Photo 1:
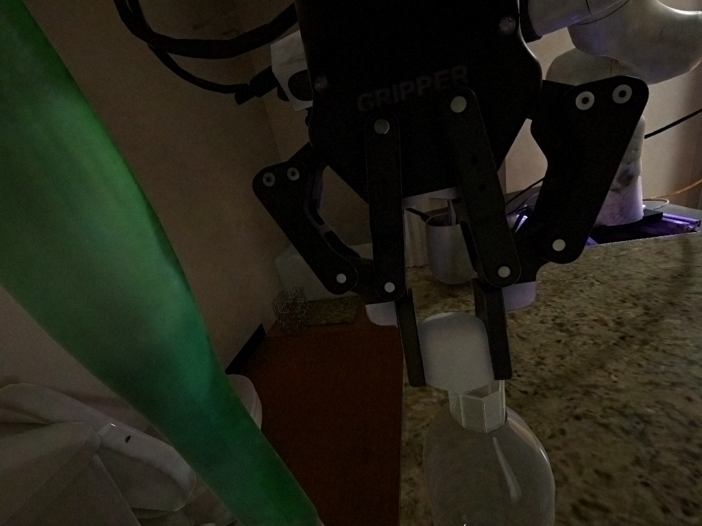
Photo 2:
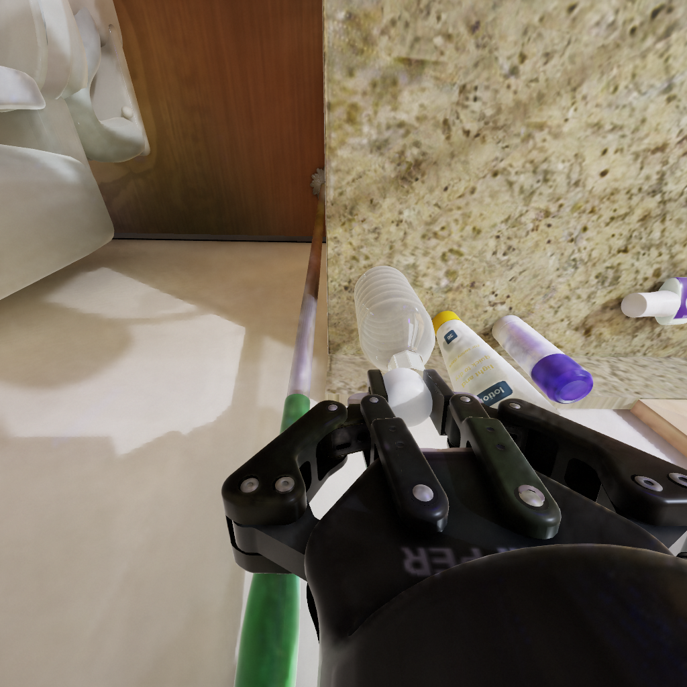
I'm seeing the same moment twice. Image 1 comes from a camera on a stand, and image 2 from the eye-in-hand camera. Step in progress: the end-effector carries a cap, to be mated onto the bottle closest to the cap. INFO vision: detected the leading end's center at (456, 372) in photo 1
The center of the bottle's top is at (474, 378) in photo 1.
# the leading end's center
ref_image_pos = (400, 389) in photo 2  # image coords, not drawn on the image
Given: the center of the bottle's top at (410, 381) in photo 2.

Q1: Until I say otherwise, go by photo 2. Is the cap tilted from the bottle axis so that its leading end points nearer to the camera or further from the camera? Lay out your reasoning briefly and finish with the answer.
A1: If it were straight, the cap would be seen about 41° from end-on
It's seen about 27° from end-on
Its rear end leans 41 - 27 = 14° nearer to the camera, so its leading end points further from the camera
Answer: further
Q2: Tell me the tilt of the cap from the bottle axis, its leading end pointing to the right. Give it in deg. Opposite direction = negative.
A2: -4
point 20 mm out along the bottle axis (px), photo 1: (471, 340)
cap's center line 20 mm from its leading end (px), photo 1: (449, 327)
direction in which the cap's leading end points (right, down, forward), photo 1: [0.18, 0.98, 0.11]
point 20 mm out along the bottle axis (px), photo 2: (418, 404)
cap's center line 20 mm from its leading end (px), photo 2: (407, 405)
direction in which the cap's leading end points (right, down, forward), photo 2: [0.01, -0.26, 0.97]
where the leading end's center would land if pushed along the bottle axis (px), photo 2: (399, 383)
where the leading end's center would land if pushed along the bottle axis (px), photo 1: (458, 382)
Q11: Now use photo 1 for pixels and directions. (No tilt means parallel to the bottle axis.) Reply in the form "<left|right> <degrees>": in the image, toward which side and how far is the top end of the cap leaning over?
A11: left 2
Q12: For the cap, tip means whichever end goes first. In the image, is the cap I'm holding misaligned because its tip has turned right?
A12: Yes
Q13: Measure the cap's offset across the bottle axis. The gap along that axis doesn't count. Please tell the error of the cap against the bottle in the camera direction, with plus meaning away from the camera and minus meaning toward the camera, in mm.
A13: -2.5 mm
